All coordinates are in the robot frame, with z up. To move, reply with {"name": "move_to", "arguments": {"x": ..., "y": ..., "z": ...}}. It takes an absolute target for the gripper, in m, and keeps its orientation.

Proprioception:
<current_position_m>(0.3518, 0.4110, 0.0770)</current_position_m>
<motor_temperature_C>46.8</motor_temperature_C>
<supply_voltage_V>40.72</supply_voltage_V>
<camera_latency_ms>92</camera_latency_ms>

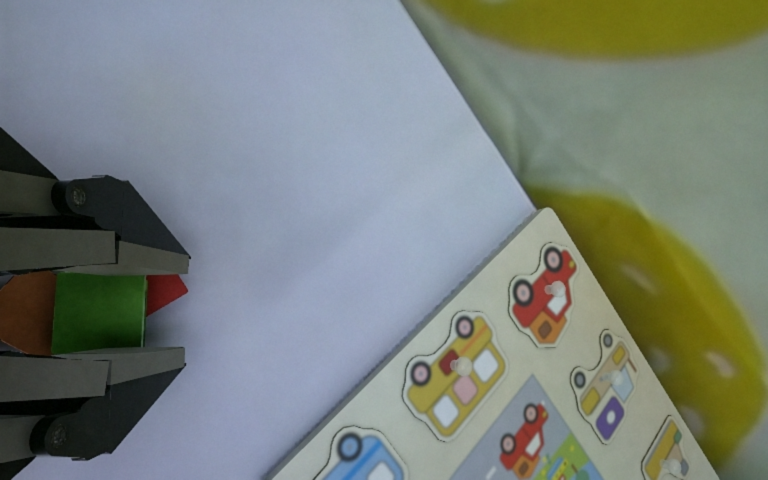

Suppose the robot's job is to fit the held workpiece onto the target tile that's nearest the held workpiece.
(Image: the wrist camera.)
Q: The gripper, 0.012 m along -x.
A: {"name": "move_to", "arguments": {"x": 0.3398, "y": 0.4110, "z": 0.0770}}
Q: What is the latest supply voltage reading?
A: 40.72 V
